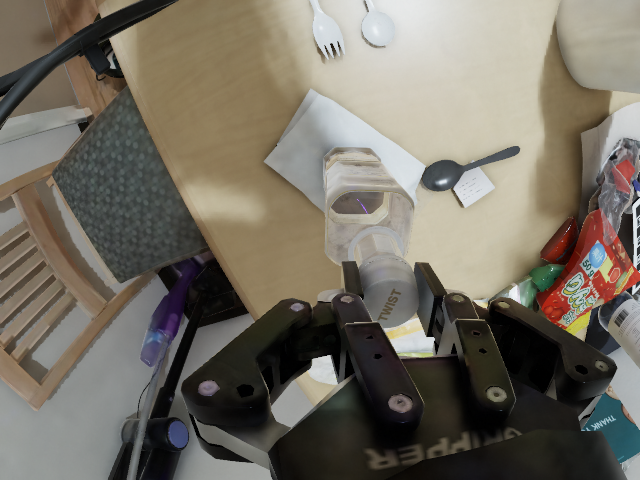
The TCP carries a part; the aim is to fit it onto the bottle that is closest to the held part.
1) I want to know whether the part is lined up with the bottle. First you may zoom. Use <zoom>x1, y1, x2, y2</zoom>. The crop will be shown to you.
<zoom>340, 220, 450, 330</zoom>
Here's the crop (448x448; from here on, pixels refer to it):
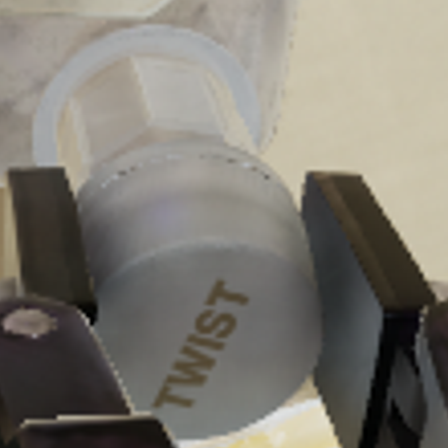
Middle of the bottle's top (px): (168, 208)
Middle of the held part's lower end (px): (178, 248)
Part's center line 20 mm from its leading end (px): (201, 342)
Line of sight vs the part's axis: 34 degrees
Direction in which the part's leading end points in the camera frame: [0.03, -0.44, 0.90]
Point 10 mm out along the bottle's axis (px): (180, 250)
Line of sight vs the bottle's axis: 32 degrees
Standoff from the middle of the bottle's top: 2.2 mm
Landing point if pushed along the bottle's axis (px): (175, 239)
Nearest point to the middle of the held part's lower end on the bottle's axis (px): (170, 216)
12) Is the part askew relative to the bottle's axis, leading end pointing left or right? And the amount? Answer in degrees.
Right, 1 degree
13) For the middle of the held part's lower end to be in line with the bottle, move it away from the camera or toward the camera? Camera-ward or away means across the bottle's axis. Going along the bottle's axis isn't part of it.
Toward
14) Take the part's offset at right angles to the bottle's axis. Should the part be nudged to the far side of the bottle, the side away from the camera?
No
